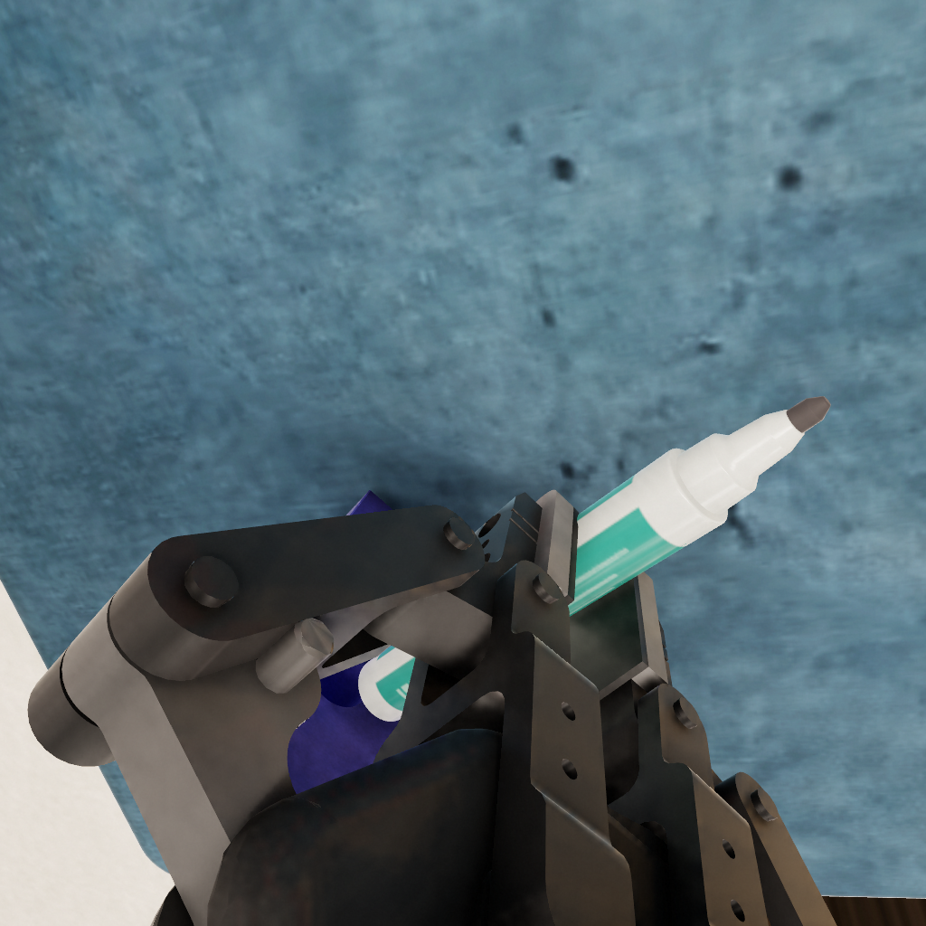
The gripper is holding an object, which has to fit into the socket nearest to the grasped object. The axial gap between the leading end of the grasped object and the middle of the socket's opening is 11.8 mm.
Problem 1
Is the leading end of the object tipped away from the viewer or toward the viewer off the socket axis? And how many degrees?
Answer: Away, 7 deg
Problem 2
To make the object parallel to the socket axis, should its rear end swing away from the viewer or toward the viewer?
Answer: Away
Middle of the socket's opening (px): [339, 676]
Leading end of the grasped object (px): [384, 690]
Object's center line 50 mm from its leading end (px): [509, 608]
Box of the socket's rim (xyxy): [310, 646, 367, 707]
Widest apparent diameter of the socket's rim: 67 px
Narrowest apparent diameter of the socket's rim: 48 px
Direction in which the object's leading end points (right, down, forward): [-0.63, 0.54, 0.57]
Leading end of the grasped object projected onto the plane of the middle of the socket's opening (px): [359, 712]
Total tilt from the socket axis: 9 deg
